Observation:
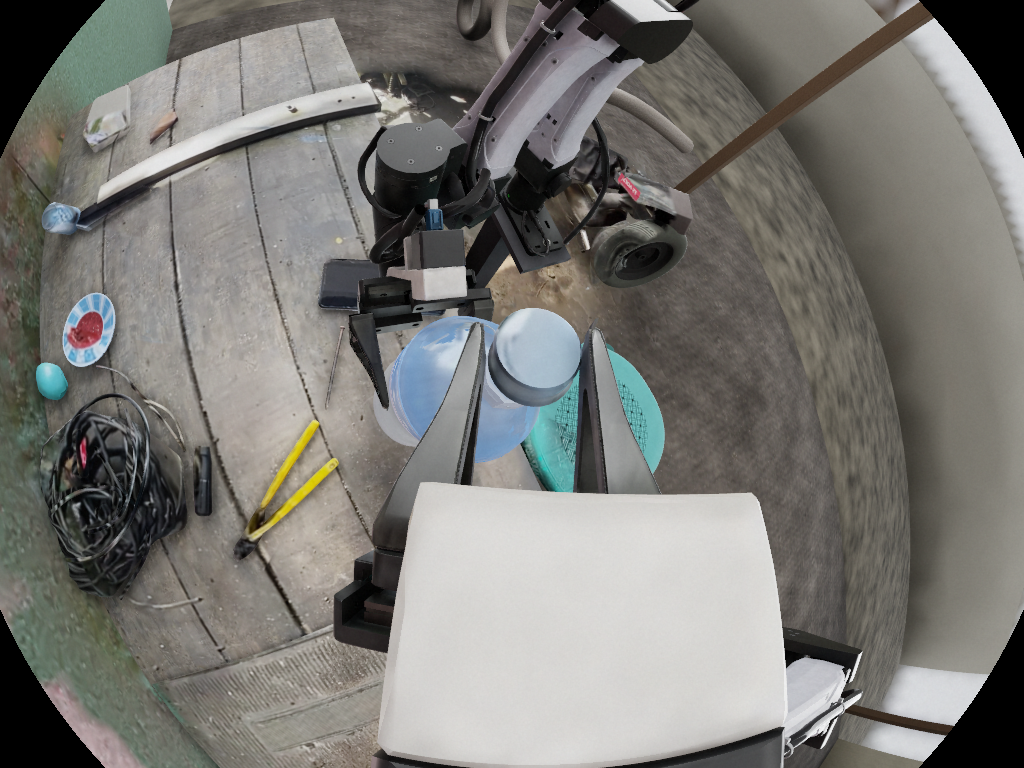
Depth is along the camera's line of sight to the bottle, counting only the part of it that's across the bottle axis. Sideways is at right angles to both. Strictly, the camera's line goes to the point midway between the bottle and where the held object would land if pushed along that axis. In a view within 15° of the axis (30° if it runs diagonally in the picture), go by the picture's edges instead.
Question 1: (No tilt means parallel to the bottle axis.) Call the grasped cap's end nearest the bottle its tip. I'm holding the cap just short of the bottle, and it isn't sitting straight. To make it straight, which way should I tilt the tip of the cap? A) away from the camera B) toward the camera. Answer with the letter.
B
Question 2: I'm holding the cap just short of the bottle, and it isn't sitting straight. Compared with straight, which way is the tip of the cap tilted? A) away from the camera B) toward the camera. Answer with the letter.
A
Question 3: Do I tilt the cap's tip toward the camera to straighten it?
Yes.
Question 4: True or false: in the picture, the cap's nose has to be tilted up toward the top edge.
True
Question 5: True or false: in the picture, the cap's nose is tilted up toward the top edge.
False
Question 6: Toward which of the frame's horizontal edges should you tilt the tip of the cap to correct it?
Toward the top edge
